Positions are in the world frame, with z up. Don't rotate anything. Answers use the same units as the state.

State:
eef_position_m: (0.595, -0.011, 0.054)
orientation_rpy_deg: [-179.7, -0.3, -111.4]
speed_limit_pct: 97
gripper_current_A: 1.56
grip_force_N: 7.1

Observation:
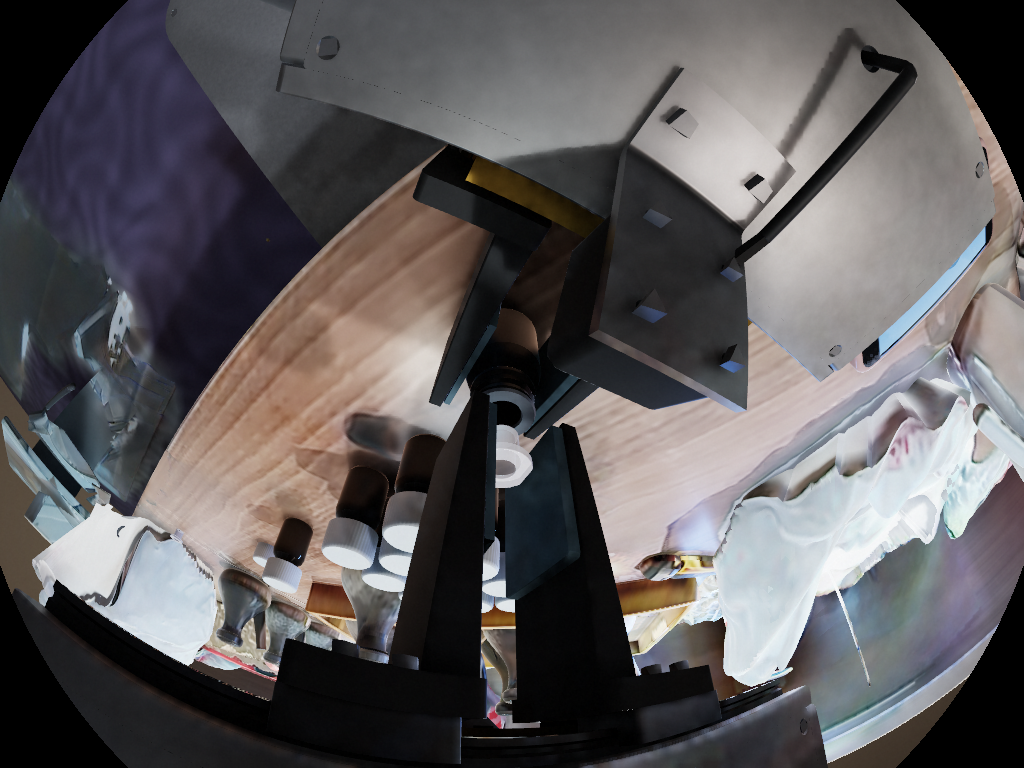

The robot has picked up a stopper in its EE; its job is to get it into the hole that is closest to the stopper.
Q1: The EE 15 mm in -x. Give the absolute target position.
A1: (0.580, -0.011, 0.054)
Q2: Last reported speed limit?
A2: 97%
